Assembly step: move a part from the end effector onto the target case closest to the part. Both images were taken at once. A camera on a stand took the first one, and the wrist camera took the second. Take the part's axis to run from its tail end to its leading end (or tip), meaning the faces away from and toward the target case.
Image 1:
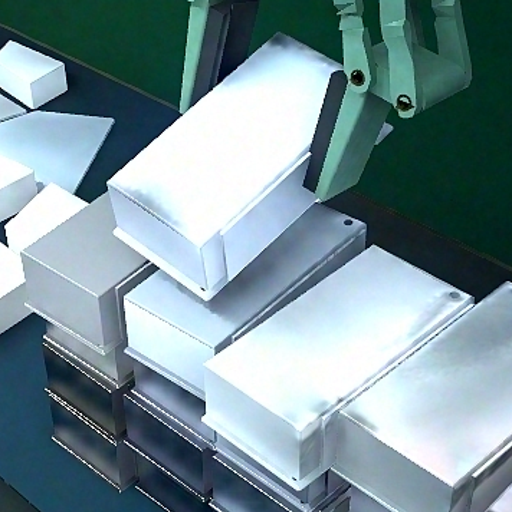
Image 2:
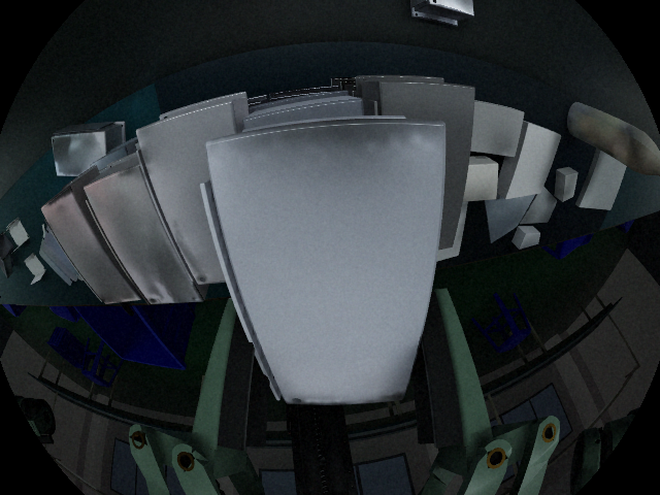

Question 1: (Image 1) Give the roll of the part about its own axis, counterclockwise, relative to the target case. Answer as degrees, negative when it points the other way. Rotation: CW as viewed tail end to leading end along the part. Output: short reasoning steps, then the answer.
Across its leading end, its midline runs from (158, 266) to (342, 99)
Matched to the target case, that would run from (164, 270) to (336, 95)
So it's rolled about 3° clockwise
Final answer: -3

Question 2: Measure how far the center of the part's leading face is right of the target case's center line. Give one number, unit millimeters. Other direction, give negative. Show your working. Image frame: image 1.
Leading end at (252, 181), target case at (248, 259)
Gap along the axis ≈ 36.4 mm
Pushed straight on, it lands at (252, 249)
Its miss has a component of 4.0 px right
Scale that way ≈ 2.38 px/mm
Offset = 4.0 / 2.38 = 1.7 mm
Final answer: +1.7

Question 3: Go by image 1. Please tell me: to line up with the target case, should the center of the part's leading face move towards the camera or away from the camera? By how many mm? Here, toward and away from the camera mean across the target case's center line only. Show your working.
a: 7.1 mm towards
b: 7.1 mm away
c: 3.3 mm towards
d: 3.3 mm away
Image 1: leading end at (252, 181), target case at (248, 259)
Image 2: leading end at (334, 271), target case at (316, 210)
Let g be the gap along the axis, d the offset away from image 1's camera, and s the offset to the right in image 1
s ≈ 1.7 mm
In image 1 it looks 32.3 mm out along the axis: 0.76 g + 0.64 d = 32.3
In image 2 it looks 3.4 mm across the axis (right is positive): 0.66 d - 0.75 s = 3.4
Solving: g = 36.5 mm, d = 7.1 mm
Final answer: a

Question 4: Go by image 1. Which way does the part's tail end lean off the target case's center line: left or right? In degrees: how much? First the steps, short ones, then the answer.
Leading end at (252, 181)
30 mm back along its center line: (247, 132)
If it were straight, that would be at (251, 119)
The difference has a component of 4.1 px left
At about 2.61 px/mm, that's 4.1 / 2.61 = 1.6 mm
Its tail end leans asin(1.6 / 30) = 3° that way, so its leading end points right
Final answer: 3° left

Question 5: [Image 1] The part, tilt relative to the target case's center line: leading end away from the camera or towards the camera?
away

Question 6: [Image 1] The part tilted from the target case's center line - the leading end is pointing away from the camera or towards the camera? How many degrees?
15° away
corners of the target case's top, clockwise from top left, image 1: (122, 295), (273, 180), (373, 224), (220, 350)
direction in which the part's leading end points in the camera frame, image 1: [0.24, 0.52, 0.82]
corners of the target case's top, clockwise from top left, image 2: (233, 121), (363, 98), (372, 272), (286, 287)
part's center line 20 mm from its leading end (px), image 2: (333, 304)
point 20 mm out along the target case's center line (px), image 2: (319, 234)
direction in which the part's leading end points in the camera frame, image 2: [0.03, -0.44, 0.90]
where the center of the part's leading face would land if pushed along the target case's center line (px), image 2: (324, 220)

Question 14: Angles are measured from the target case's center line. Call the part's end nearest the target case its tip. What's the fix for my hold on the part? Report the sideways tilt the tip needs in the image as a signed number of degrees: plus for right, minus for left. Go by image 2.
-7°

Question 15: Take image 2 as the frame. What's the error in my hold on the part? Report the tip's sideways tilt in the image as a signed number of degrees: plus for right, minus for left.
7°
